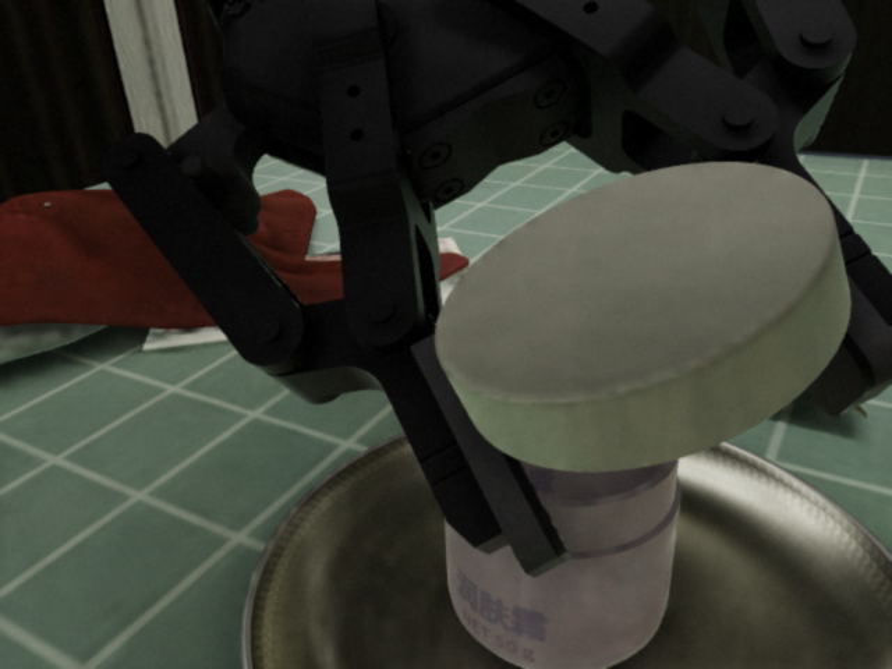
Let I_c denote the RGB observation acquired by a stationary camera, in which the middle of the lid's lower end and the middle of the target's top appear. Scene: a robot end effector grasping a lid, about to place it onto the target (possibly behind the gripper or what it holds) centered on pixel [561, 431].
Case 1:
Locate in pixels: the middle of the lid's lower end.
(638, 331)

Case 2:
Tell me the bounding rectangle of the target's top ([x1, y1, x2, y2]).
[446, 375, 680, 506]

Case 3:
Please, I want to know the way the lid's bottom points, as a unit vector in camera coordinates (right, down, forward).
[0.42, 0.77, 0.47]

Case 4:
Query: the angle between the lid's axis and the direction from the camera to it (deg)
56°

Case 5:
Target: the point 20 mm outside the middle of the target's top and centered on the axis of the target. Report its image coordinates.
(563, 342)

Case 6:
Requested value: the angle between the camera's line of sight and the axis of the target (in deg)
56°

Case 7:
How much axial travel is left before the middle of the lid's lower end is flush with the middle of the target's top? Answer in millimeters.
37.1 mm

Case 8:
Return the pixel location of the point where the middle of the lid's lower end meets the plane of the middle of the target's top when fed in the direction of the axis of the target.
(622, 536)

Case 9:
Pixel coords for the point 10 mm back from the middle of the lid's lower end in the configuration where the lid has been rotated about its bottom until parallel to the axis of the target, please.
(644, 264)

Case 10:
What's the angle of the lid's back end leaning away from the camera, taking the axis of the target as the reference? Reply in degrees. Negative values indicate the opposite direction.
-9

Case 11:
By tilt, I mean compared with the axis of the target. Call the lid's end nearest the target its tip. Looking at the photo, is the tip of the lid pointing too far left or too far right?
It's pointing too far right.

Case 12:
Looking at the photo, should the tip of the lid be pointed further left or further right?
It should be pointed further left.

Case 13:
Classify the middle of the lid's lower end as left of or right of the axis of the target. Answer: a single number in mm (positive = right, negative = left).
11.6

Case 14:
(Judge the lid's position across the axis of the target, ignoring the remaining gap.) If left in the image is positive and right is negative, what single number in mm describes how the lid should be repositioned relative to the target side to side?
+11.6 mm

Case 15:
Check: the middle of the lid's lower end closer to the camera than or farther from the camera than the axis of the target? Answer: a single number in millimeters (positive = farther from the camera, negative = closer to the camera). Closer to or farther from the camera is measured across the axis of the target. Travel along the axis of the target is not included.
-28.6

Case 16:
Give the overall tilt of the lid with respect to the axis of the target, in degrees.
23°
